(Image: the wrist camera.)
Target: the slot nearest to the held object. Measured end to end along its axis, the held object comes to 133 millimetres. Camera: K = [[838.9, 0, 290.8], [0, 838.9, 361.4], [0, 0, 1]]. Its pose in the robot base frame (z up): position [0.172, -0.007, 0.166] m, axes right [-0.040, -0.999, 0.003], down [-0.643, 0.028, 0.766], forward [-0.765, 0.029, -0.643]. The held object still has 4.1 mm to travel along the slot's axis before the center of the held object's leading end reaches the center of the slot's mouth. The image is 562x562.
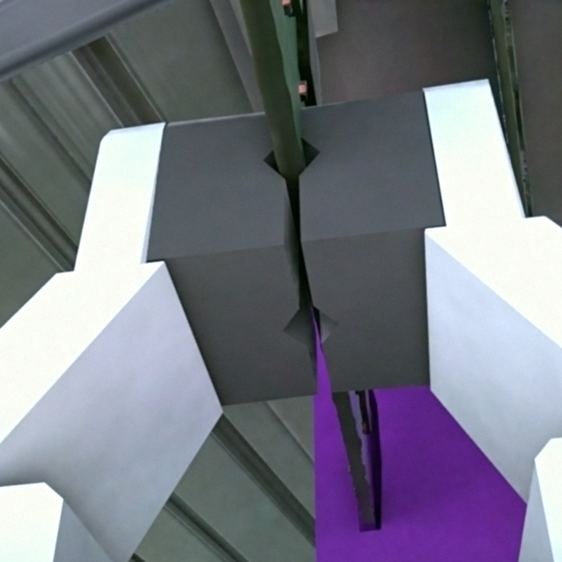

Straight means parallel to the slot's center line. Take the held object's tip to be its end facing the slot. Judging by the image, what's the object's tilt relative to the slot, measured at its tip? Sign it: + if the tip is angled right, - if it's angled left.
-5°

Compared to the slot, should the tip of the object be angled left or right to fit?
Right.

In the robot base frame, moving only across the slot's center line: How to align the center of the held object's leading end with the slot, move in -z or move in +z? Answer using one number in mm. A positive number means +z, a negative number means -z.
-0.4

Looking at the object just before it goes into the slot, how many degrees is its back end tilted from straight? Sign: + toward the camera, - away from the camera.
+12°

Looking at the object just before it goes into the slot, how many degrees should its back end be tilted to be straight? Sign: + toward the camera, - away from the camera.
-12°

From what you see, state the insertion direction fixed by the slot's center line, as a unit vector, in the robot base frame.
[-0.97, -0.26, 0.00]

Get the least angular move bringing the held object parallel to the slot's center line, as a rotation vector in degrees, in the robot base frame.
[-3, 10, 8]

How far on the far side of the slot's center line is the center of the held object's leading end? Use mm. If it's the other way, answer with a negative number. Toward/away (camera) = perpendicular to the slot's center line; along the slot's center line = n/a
-0.4

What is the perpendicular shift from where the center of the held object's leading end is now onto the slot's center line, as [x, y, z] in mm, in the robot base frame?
[0.0, 0.2, -0.4]
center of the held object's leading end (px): [361, 429]
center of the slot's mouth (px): [366, 441]
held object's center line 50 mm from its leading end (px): [325, 235]
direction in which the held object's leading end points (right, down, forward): [0.15, 0.49, 0.86]
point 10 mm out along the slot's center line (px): [351, 406]
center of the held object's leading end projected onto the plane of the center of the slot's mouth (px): [367, 443]
